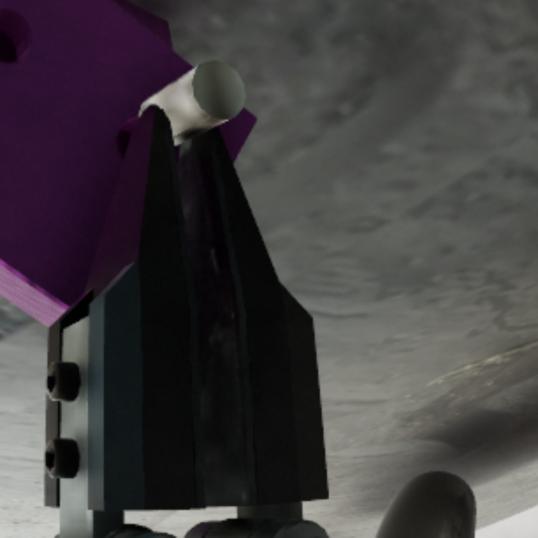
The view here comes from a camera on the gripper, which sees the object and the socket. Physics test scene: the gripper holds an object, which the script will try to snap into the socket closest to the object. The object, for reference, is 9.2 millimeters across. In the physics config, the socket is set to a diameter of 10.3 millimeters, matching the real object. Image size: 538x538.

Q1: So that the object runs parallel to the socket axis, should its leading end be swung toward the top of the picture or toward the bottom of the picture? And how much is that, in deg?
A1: 1 degree up

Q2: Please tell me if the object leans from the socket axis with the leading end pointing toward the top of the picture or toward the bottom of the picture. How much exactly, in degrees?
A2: 1 degree down

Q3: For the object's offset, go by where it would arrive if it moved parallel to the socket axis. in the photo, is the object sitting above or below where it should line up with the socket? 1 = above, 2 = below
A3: 1

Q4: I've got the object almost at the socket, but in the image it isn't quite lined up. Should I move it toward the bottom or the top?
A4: bottom

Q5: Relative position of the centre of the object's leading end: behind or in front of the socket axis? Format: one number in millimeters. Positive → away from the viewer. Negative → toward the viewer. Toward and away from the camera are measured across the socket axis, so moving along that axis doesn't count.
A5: -3.2

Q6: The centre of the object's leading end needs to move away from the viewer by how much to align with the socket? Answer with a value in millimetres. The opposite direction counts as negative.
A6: 3.2

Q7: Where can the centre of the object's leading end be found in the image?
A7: [163, 121]

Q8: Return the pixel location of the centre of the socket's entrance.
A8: [142, 143]

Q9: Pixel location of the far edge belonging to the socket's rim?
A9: [164, 132]

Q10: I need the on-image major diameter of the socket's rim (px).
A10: 55

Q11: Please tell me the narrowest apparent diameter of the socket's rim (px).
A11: 48

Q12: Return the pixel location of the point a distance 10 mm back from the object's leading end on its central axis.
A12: [193, 104]

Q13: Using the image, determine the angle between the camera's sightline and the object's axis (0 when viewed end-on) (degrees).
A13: 31

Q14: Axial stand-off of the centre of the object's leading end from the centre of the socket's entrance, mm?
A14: 16.5 mm

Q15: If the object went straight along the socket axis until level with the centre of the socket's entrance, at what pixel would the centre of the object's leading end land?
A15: [124, 142]

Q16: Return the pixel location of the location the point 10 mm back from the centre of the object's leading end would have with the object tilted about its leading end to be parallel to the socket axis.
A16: [192, 105]
